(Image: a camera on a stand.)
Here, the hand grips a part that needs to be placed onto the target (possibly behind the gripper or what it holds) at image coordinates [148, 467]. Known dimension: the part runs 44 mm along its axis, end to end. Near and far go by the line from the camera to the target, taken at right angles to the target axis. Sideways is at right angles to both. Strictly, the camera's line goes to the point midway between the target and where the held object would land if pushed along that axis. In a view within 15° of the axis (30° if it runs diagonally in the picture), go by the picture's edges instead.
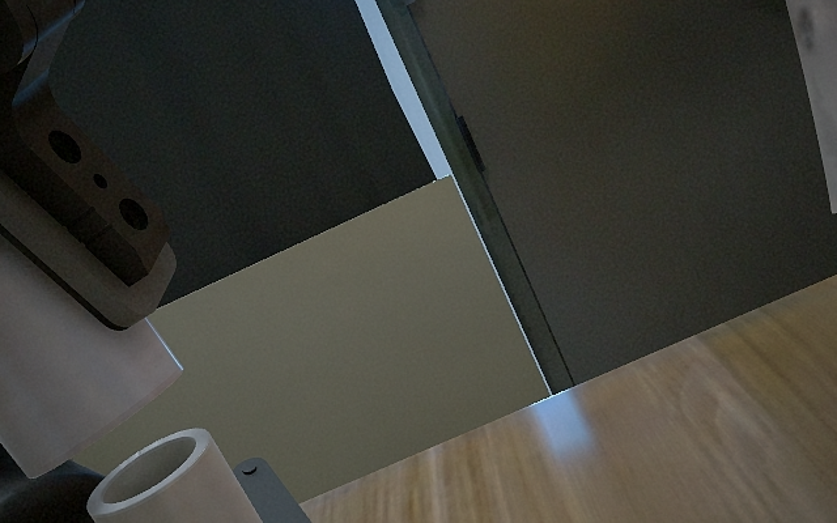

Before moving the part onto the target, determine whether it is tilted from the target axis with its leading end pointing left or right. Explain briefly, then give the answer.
Leading end at [110, 422]
30 mm back along its center line: [14, 294]
If it were straight, that would be at [26, 288]
The difference has a component of 13.9 px left
At about 5.85 px/mm, that's 13.9 / 5.85 = 2.4 mm
Its back end leans asin(2.4 / 30) = 5° that way, so its leading end points right
Answer: Right
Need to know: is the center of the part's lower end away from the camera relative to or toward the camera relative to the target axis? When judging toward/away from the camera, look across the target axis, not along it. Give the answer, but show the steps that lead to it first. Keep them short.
Leading end at [110, 422], target at [148, 467]
Gap along the axis ≈ 12.9 mm
Pushed straight on, it lands at [143, 475]
Its miss has a component of 3.9 px toward the camera
Scale that way ≈ 1.6 px/mm
Offset = 3.9 / 1.6 = 2.4 mm
Answer: Toward
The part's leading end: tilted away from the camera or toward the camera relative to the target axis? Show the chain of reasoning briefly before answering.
If it were straight, the part would be seen about 75° from end-on
It's seen about 85° from end-on
Its back end leans 85 - 75 = 10° away from the camera, so its leading end points toward the camera
Answer: Toward
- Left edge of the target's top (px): [85, 508]
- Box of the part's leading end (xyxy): [30, 369, 184, 480]
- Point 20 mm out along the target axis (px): [97, 384]
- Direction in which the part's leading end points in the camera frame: [0.55, 0.83, 0.14]
